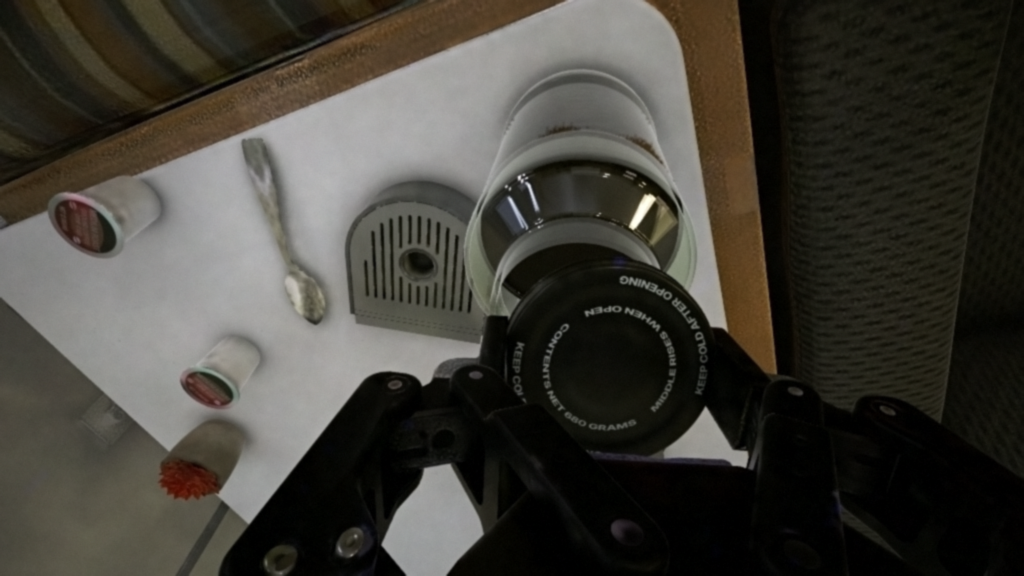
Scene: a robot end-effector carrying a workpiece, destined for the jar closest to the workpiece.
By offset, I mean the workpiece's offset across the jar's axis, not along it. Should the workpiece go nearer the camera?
Yes

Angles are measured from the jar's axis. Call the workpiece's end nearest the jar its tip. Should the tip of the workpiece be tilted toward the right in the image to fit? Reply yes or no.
yes

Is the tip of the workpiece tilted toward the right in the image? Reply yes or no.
no

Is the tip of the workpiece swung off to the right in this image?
No.

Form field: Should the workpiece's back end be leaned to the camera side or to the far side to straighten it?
The back end should be leaned 20.7° to the far side.

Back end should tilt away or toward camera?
away

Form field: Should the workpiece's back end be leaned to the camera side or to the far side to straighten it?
The back end should be leaned 20.7° to the far side.

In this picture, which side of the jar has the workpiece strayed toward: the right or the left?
It has strayed toward the right.

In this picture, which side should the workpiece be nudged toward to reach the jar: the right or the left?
It should be nudged toward the left.

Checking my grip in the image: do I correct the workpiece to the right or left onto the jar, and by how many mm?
Left, 8.3 mm
